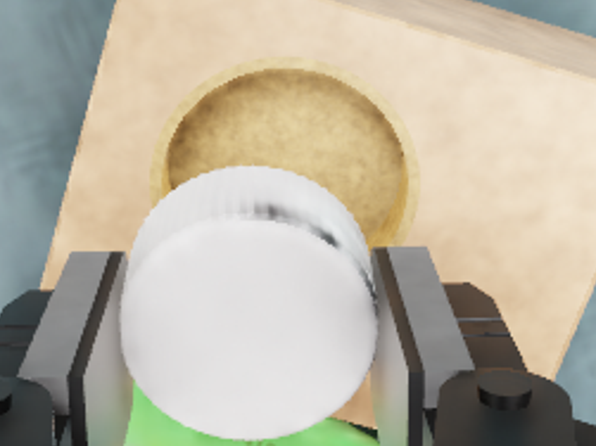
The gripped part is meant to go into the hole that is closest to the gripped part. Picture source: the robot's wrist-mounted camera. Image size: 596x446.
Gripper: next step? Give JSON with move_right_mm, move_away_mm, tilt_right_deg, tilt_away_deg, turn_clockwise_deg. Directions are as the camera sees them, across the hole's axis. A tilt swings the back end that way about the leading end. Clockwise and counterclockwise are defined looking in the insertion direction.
{"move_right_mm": 4.5, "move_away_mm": -1.6, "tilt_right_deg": -1, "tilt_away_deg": -3, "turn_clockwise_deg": 0}
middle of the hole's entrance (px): (284, 186)
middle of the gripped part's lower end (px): (250, 271)
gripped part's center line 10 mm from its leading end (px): (249, 310)
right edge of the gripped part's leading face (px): (370, 274)
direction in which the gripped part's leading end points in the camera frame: [-0.01, -0.39, 0.92]
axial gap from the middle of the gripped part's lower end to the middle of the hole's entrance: 27 mm
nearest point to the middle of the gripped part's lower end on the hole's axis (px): (284, 261)
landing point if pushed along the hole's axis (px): (255, 196)
